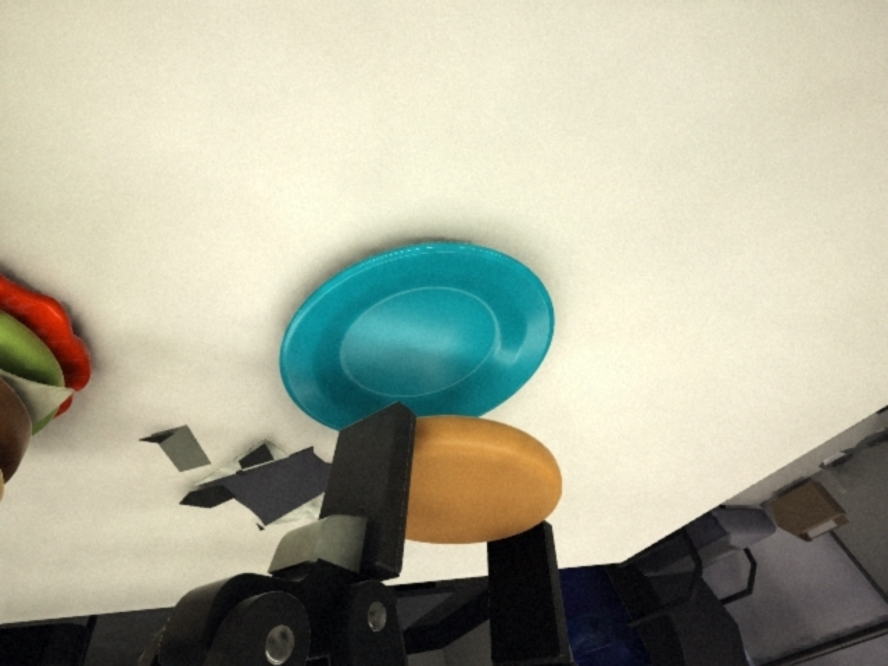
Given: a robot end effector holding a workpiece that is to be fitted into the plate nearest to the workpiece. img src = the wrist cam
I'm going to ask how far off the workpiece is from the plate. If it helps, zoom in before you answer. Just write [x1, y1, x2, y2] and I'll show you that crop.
[210, 190, 680, 660]
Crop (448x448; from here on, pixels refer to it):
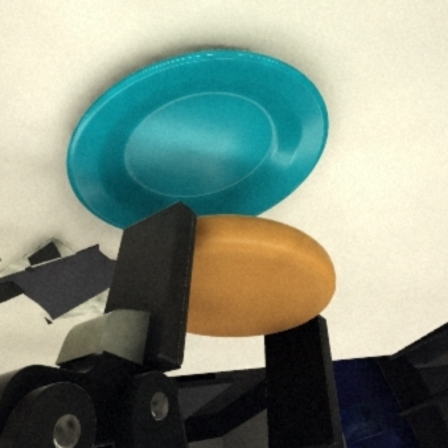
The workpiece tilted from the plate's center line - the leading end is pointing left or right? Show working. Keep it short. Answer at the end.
Leading end at (228, 269)
10 mm back along its center line: (228, 299)
If it were straight, that would be at (236, 298)
The difference has a component of 8.0 px left
At about 3.27 px/mm, that's 8.0 / 3.27 = 2.4 mm
Its rear end leans asin(2.4 / 10) = 14° that way, so its leading end points right
=> Right
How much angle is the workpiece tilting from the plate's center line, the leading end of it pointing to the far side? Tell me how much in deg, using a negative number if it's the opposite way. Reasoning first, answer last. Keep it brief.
Leading end at (228, 269)
10 mm back along its center line: (228, 299)
If it were straight, that would be at (236, 298)
The difference has a component of 0.8 px to the near side
At about 1.31 px/mm, that's 0.8 / 1.31 = 0.6 mm
Its rear end leans asin(0.6 / 10) = 3° that way, so its leading end points to the far side
=> 3
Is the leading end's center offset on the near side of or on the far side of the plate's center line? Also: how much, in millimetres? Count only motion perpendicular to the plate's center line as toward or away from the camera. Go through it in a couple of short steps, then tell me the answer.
Leading end at (228, 269), plate at (205, 163)
Gap along the axis ≈ 42.5 mm
Pushed straight in, it lands at (202, 170)
Its miss has a component of 6.3 px to the far side
Scale that way ≈ 1.64 px/mm
Offset = 6.3 / 1.64 = 3.8 mm
=> Far side, 3.8 mm
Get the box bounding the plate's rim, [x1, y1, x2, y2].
[81, 66, 315, 230]
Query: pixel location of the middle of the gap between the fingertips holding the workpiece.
(235, 266)
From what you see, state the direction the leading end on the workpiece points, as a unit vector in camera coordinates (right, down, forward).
[0.02, -0.70, 0.72]
